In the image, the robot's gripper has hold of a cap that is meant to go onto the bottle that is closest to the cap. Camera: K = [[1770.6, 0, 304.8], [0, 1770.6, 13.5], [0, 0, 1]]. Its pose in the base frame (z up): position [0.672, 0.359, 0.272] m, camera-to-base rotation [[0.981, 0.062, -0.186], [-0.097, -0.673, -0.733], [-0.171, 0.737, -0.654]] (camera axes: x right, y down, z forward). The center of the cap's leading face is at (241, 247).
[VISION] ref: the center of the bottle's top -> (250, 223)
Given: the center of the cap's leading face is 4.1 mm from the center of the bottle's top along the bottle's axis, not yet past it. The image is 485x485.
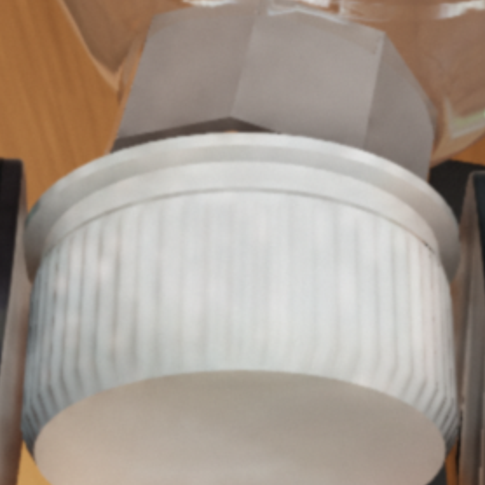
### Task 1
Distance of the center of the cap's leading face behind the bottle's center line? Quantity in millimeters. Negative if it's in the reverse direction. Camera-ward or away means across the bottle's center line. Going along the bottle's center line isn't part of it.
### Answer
-2.9
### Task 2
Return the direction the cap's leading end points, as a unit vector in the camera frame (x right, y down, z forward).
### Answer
[-0.02, -0.80, 0.59]
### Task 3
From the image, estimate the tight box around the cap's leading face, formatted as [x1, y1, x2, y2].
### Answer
[21, 129, 460, 343]
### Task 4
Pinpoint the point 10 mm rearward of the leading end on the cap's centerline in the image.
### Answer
(241, 378)
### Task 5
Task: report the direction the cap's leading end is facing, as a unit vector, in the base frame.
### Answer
[-0.18, 0.11, -0.98]
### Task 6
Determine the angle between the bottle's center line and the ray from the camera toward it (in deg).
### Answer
56
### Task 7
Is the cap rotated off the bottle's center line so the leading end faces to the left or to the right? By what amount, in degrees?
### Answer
11° left
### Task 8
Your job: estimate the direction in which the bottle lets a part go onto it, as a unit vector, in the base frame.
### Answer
[0.00, 0.00, -1.00]
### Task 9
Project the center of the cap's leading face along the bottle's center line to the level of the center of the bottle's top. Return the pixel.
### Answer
(252, 200)
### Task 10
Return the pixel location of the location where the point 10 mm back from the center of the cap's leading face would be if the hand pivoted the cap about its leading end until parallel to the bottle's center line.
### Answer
(212, 370)
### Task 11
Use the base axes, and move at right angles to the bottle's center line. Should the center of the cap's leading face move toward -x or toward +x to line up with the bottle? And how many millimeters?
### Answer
0.6 mm -x
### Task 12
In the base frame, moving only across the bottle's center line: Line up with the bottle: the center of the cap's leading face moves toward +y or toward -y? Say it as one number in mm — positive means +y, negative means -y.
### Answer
-2.8
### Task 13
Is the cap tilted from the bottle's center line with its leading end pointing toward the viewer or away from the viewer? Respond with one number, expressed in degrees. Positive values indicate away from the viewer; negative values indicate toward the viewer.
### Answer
-3
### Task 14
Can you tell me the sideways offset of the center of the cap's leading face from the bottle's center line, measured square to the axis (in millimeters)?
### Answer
2.9
